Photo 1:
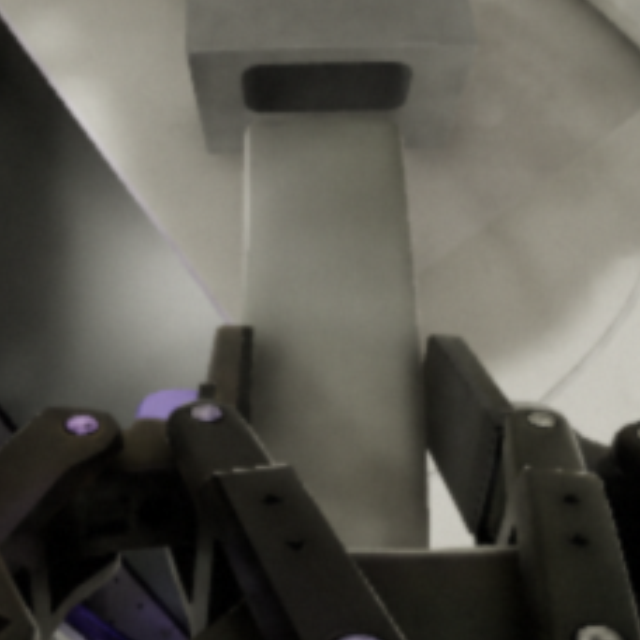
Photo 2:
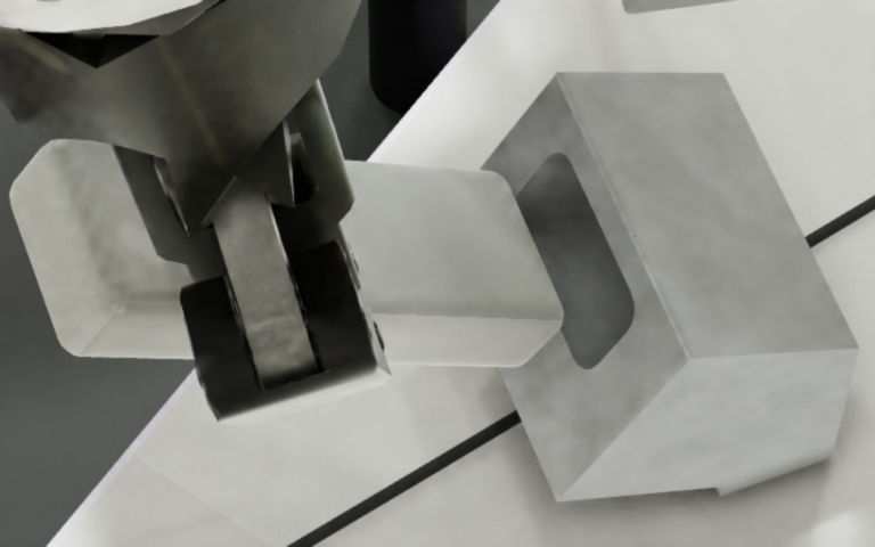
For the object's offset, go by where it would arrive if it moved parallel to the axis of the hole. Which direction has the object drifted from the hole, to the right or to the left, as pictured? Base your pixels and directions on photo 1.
It has drifted to the left.
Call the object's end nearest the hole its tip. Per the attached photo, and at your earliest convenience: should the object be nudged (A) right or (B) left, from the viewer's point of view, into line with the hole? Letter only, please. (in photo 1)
A
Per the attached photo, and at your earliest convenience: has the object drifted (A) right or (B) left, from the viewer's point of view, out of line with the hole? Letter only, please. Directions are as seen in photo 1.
B
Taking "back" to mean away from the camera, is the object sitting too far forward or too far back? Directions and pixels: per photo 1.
too far back
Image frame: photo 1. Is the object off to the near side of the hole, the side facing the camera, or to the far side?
far
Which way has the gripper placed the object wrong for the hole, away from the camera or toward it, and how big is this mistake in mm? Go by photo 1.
Away from the camera, 4.8 mm.
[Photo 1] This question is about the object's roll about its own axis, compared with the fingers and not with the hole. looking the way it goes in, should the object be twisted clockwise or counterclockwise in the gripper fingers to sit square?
clockwise
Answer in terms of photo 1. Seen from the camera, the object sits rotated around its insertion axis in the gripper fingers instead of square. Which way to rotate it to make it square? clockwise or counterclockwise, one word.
clockwise
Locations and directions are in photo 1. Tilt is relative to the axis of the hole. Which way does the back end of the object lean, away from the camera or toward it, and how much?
Toward the camera, 6 degrees.
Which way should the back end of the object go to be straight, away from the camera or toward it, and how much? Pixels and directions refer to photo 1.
Away from the camera, 6 degrees.
